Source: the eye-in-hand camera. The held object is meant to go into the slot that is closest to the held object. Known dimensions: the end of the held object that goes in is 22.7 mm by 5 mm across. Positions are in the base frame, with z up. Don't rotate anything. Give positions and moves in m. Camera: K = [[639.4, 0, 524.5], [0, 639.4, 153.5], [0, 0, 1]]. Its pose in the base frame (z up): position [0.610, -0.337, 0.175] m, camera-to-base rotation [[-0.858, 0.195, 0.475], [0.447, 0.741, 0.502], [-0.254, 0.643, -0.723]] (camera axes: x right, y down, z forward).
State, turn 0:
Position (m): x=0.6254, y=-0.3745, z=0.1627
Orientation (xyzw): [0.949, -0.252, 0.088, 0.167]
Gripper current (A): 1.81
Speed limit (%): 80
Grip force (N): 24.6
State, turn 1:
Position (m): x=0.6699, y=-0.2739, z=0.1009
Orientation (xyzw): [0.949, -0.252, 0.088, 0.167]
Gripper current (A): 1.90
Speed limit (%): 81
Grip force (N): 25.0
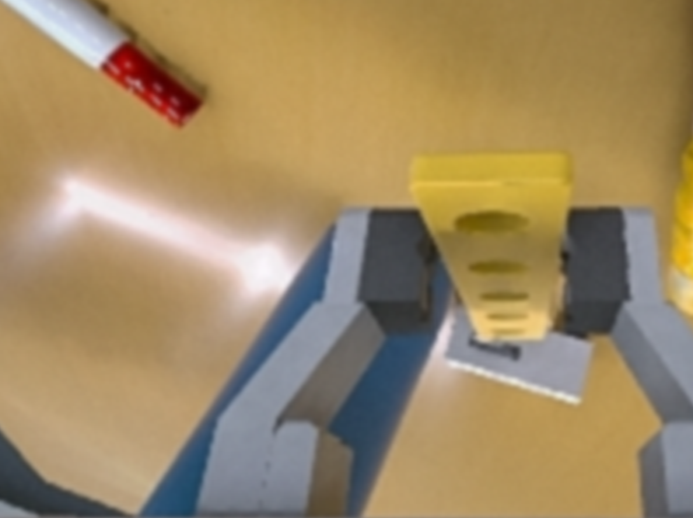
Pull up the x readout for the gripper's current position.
0.6699 m

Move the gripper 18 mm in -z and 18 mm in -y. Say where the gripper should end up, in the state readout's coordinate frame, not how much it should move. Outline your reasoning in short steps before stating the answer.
Now at x=0.6699, y=-0.2739, z=0.1009
Move by x=0.0000, y=-0.0180, z=-0.0180
x: 0.6699 + 0.0000 = 0.6699
y: -0.2739 - 0.0180 = -0.2919
z: 0.1009 - 0.0180 = 0.0829
Final answer: x=0.6699, y=-0.2919, z=0.0829

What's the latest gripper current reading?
1.90 A
